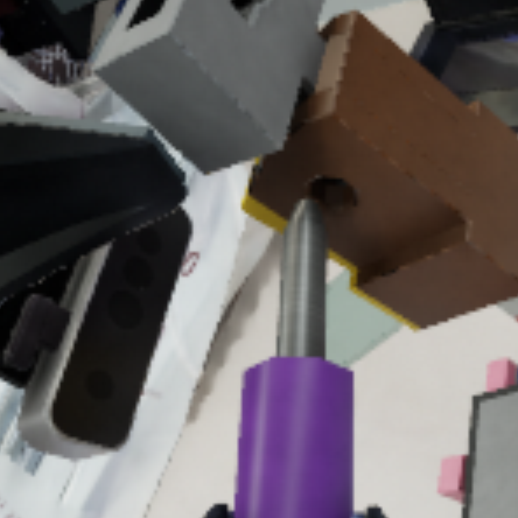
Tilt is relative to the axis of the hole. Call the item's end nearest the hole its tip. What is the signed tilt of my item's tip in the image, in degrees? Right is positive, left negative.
-8°
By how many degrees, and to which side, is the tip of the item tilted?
8° to the left
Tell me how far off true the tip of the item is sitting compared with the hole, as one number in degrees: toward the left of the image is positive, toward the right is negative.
8°
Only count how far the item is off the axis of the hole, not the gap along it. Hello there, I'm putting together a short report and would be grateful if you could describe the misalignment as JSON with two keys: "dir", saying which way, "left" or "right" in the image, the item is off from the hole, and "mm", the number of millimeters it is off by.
{"dir": "left", "mm": 3.4}
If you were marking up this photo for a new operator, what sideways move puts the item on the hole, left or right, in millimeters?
Right, 3.4 mm
